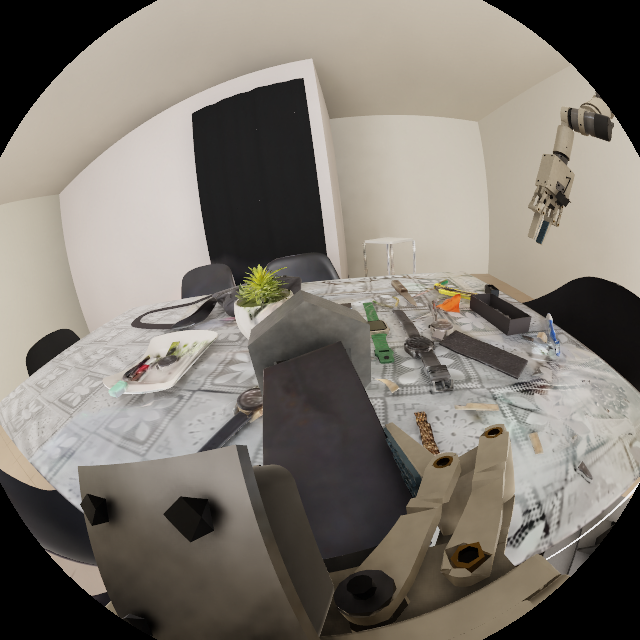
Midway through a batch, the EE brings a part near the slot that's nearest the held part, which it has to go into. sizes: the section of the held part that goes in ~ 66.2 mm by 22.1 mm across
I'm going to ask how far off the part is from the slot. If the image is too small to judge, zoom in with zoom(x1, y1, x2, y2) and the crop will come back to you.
zoom(140, 220, 530, 610)
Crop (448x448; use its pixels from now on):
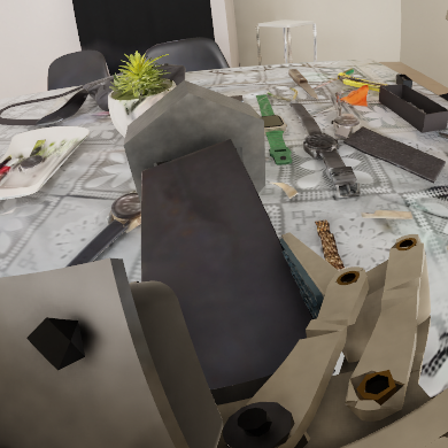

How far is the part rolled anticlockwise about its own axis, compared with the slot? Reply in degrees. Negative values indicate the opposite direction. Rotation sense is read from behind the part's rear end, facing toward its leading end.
13

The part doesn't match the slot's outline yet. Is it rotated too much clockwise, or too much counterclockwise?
It's rotated too much counterclockwise.

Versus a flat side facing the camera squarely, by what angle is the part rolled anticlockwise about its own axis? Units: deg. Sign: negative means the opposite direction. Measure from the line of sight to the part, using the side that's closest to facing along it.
12

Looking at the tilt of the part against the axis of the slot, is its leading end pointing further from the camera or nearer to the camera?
nearer

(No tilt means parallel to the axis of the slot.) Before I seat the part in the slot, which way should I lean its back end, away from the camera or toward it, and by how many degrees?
Toward the camera, by 5 degrees.

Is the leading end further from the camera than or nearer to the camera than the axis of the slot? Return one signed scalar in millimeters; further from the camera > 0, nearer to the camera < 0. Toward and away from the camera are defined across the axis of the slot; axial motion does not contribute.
-11

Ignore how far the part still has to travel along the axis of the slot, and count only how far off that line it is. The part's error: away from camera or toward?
Toward the camera.
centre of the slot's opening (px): [200, 168]
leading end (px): [190, 166]
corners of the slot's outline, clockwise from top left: [153, 163], [242, 147], [243, 172], [159, 188]
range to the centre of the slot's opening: 21.7 cm
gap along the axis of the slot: 12 mm
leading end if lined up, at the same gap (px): [202, 177]
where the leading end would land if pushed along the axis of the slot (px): [188, 157]
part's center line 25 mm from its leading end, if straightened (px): [195, 187]
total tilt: 5 degrees
